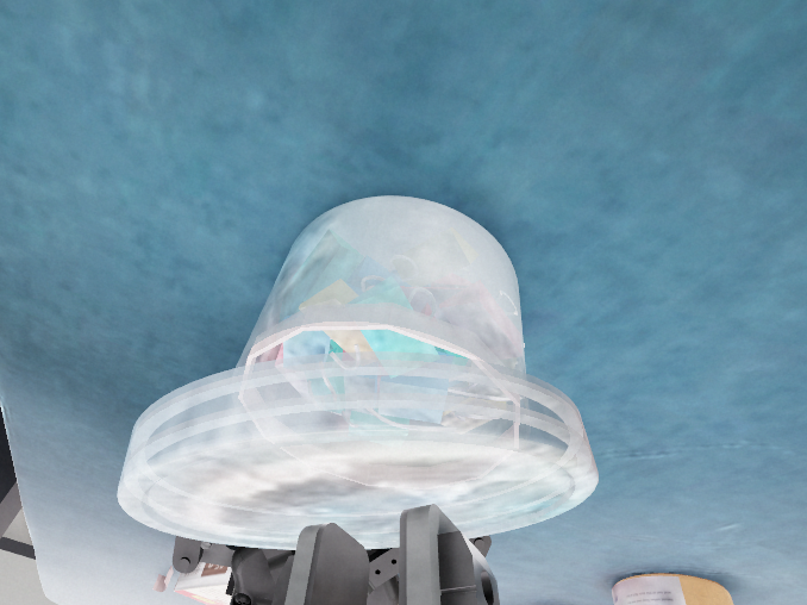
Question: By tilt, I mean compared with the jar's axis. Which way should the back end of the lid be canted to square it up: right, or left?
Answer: It should be canted left.

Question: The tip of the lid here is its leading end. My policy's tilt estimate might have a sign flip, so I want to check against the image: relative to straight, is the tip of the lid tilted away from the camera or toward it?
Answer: The tip is tilted toward the camera.

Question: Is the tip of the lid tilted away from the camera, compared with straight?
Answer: No

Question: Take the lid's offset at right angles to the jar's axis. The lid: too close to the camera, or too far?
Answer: Too close
